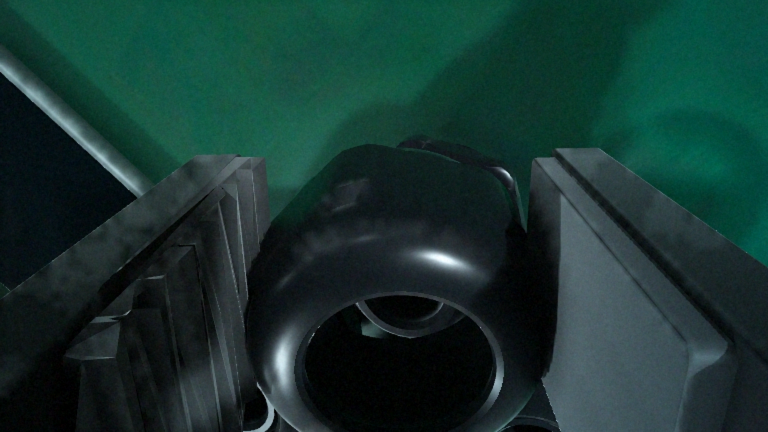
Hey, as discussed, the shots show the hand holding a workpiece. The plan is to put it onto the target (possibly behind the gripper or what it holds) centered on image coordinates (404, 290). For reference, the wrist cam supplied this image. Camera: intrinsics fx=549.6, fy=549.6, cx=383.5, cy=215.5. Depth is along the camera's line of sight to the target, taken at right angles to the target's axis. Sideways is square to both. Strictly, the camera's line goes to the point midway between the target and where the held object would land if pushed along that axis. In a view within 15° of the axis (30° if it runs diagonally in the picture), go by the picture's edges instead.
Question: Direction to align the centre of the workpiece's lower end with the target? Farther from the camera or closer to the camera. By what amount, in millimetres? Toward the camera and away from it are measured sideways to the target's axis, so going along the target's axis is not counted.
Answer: farther, 11 mm

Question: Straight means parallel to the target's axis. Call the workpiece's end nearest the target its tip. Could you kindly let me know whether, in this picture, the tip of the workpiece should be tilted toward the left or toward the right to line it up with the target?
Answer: The tip should be tilted toward the right.

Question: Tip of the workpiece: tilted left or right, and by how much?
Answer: Left by 17°

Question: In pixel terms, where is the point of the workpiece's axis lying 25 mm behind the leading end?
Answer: [398, 367]

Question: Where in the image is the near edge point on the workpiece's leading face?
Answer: [448, 155]

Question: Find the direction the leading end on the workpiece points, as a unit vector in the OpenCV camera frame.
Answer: [0.01, -0.47, 0.88]

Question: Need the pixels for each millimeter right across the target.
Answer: 5.4

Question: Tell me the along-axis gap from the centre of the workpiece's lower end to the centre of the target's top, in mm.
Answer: 9 mm

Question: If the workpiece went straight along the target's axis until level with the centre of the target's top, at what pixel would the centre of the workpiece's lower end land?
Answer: [409, 233]
